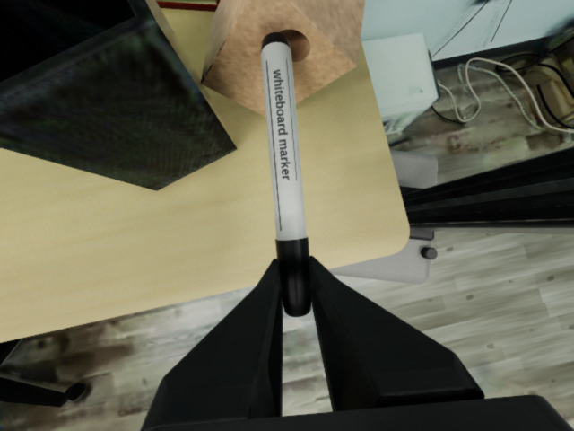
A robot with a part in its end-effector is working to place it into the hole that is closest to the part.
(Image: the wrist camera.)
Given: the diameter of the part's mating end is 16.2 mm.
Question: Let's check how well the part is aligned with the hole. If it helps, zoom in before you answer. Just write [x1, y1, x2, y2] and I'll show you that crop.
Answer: [190, 10, 420, 240]
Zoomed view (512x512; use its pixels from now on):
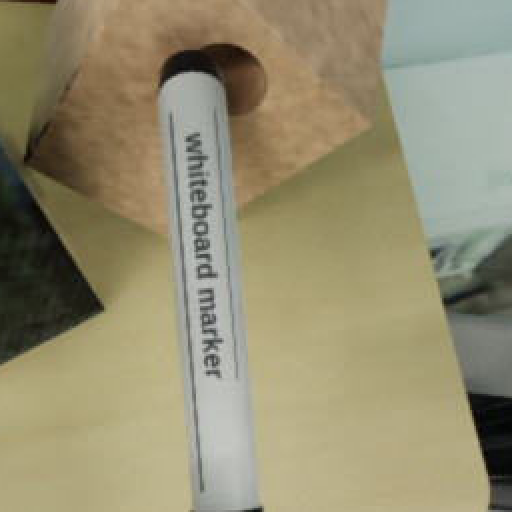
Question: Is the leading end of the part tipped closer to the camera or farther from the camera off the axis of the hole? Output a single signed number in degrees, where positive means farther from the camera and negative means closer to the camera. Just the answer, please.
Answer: -1
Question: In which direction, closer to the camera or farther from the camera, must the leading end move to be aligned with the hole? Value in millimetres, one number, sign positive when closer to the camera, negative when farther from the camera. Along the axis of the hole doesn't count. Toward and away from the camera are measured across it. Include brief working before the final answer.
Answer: Leading end at (189,72), hole at (226,82)
Gap along the axis ≈ 4.3 mm
Pushed straight in, it lands at (192,55)
Its miss has a component of 17.2 px closer to the camera
Scale that way ≈ 3.58 px/mm
Offset = 17.2 / 3.58 = 4.8 mm
So: -4.8
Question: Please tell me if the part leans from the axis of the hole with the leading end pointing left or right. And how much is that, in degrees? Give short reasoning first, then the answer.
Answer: Leading end at (189,72)
50 mm back along its center line: (207,282)
If it were straight, that would be at (158,275)
The difference has a component of 49.2 px right
At about 4.3 px/mm, that's 49.2 / 4.3 = 11.4 mm
Its rear end leans asin(11.4 / 50) = 13° that way, so its leading end points left
So: Left, 13 degrees
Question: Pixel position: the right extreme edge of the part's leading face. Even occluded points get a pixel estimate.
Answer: (220,73)
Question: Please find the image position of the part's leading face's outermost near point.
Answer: (192,44)
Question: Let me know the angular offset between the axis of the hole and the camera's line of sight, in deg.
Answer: 48 degrees
